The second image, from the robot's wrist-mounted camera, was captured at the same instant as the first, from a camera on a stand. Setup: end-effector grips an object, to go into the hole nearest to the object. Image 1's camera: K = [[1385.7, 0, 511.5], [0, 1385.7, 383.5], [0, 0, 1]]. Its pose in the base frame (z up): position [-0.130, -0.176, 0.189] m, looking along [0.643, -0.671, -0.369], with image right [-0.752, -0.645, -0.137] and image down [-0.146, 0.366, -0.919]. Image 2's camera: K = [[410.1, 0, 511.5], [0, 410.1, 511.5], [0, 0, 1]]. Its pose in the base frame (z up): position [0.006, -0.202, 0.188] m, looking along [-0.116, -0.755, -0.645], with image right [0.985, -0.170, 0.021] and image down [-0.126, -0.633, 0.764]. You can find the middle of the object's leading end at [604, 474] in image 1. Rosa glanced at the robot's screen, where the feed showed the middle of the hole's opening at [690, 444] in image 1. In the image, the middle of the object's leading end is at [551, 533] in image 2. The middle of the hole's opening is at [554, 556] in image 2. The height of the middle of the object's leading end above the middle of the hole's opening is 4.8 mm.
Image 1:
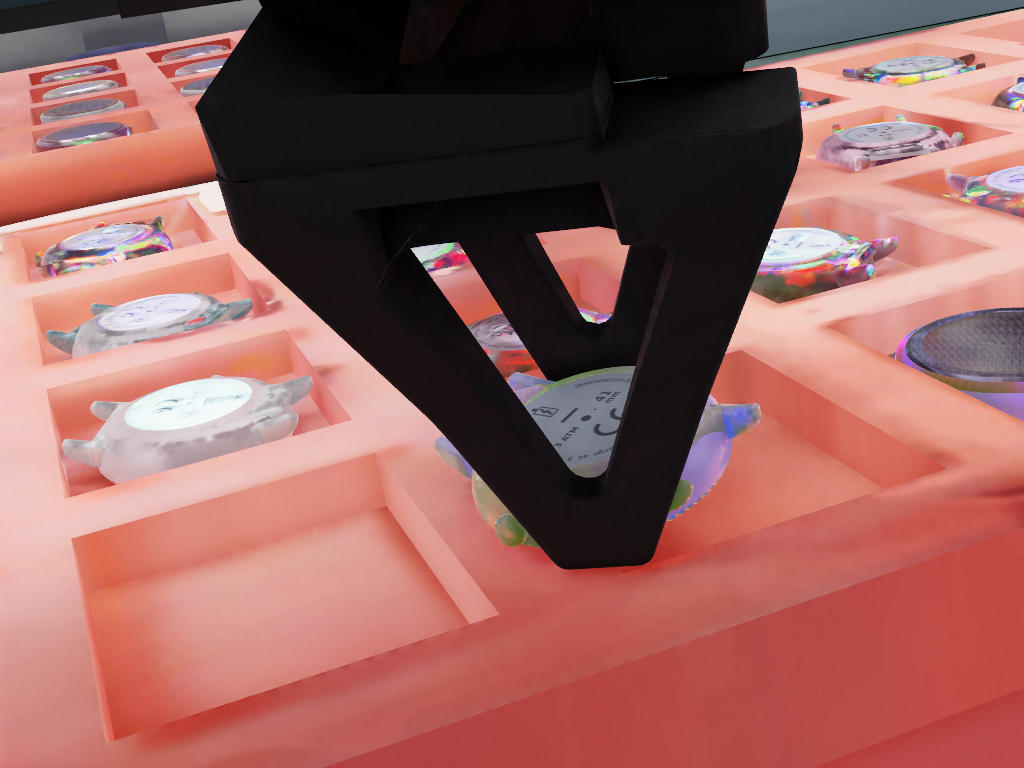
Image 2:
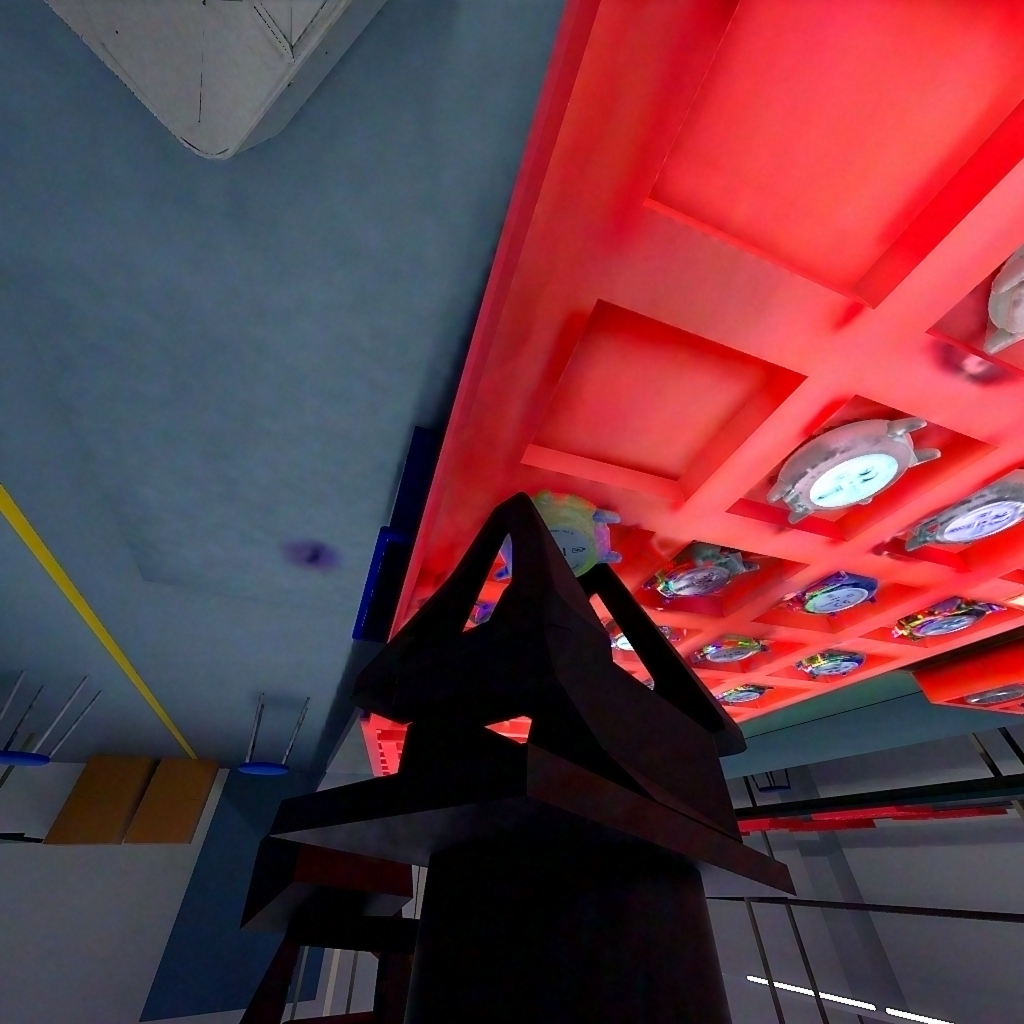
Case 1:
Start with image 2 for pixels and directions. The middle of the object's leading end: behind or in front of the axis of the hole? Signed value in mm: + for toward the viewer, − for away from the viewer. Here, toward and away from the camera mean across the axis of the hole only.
+24
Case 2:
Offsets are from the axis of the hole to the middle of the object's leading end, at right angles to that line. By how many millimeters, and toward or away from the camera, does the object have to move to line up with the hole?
24 mm away from the camera.
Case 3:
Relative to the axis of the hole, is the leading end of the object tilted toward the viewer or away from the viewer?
away
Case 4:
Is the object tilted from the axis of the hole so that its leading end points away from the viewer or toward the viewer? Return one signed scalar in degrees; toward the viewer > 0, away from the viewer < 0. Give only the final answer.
-10
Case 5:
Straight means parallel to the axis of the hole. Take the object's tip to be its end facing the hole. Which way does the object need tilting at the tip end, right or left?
Right
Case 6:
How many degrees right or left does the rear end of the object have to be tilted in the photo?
2° left.
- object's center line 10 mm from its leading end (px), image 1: [589, 423]
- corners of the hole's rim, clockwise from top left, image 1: [471, 424], [741, 349], [952, 468], [620, 575]
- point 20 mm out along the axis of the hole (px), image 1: [679, 338]
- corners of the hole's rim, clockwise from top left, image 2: [502, 499], [657, 531], [592, 597], [464, 577]
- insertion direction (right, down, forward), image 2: [-0.02, -0.76, 0.65]
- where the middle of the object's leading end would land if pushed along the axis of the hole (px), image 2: [550, 524]
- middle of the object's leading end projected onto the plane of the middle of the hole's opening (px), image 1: [608, 500]
